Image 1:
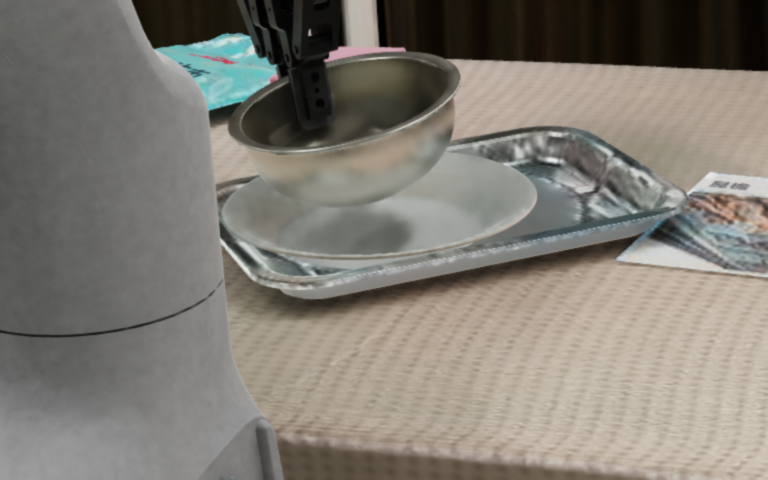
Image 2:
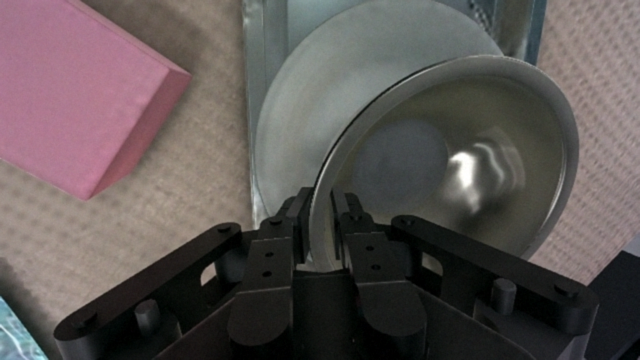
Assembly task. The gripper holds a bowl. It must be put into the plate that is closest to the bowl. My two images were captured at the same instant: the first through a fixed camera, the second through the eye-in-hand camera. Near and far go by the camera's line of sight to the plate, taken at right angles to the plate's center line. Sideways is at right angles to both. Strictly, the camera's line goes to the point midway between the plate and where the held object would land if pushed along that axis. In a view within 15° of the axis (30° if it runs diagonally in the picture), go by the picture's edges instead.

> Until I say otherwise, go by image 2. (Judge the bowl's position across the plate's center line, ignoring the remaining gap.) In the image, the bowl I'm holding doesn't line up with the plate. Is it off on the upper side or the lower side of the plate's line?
lower
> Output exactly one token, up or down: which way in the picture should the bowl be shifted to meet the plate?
up
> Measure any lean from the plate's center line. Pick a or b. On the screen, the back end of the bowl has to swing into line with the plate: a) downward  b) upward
b
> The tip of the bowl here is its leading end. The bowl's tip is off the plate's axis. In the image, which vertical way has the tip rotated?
Up
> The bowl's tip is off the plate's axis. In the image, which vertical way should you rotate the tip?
Down
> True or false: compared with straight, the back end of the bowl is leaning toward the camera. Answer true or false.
false
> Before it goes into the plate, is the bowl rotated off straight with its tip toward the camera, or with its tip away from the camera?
It's rotated with its tip toward the camera.
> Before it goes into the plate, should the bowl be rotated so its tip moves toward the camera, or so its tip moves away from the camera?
It should be rotated so its tip moves away from the camera.
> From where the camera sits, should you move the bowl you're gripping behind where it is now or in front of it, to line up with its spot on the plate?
Behind
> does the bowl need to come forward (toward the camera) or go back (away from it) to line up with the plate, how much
back, 1.5 mm
